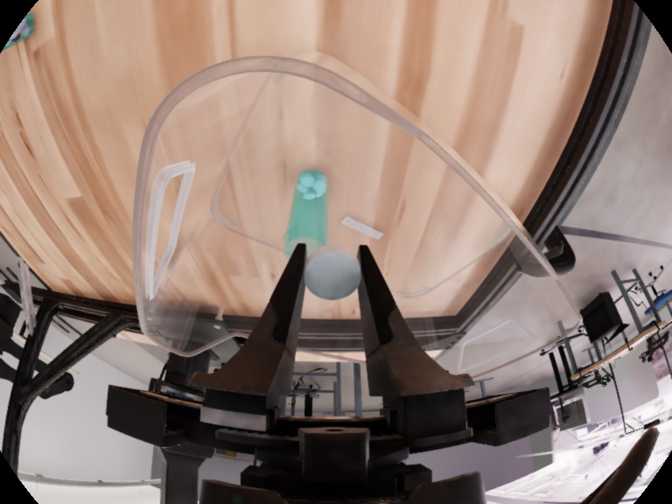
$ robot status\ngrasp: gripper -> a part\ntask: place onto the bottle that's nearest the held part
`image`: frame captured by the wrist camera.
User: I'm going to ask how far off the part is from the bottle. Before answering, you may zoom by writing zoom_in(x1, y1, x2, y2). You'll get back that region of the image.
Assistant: zoom_in(220, 160, 410, 350)
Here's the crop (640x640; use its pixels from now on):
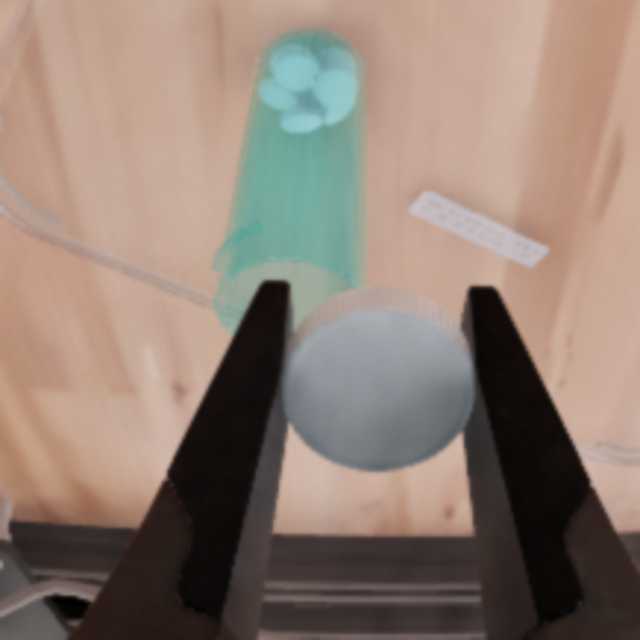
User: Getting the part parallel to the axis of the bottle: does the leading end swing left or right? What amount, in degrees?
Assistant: left, 0.8°
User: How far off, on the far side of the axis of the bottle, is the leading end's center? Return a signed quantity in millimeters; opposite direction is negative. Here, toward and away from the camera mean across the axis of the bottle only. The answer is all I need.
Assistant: -1.0
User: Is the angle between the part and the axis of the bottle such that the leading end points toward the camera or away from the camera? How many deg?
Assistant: away, 22.7°
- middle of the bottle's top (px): (290, 310)
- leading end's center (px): (377, 370)
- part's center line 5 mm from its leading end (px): (378, 389)
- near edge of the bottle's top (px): (289, 256)
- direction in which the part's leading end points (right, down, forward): [-0.02, -0.45, 0.89]
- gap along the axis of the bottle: 11.1 mm
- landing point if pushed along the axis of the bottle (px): (377, 309)
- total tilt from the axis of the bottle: 22.7°
